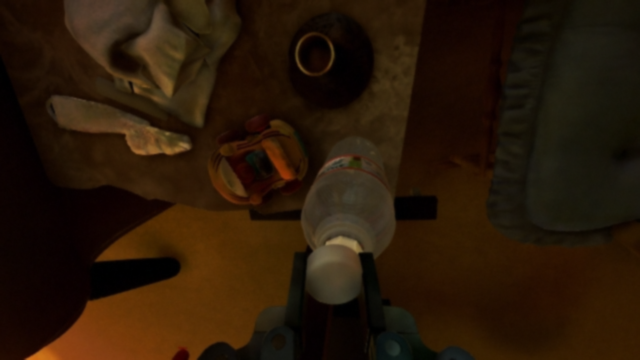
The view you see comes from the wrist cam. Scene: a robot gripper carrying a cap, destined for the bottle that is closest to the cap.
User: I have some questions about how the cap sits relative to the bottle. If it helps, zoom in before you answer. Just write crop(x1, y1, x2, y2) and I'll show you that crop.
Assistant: crop(280, 190, 400, 310)
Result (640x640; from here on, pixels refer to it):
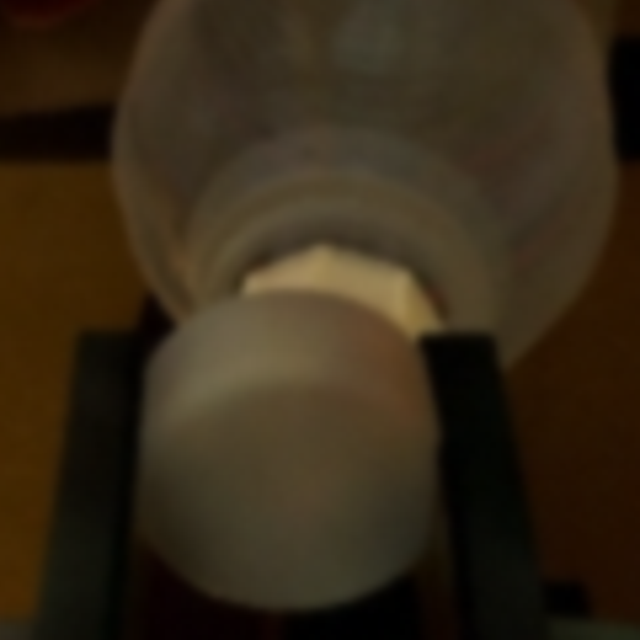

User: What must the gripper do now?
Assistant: Tilt the cap's tail end 8° to the left, pivoting on its leading end. Shift the cap 3.6 mm to the right. Then guide it straight on.
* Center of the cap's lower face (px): (287, 413)
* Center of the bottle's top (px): (329, 387)
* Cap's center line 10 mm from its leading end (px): (290, 492)
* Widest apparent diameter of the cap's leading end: 303 px
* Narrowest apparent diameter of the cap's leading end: 241 px
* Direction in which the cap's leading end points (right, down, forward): [0.02, -0.37, 0.93]
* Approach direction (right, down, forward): [0.16, -0.35, 0.92]
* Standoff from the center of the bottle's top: 5.9 mm
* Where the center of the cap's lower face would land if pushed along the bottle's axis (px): (293, 372)
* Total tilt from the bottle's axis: 8°
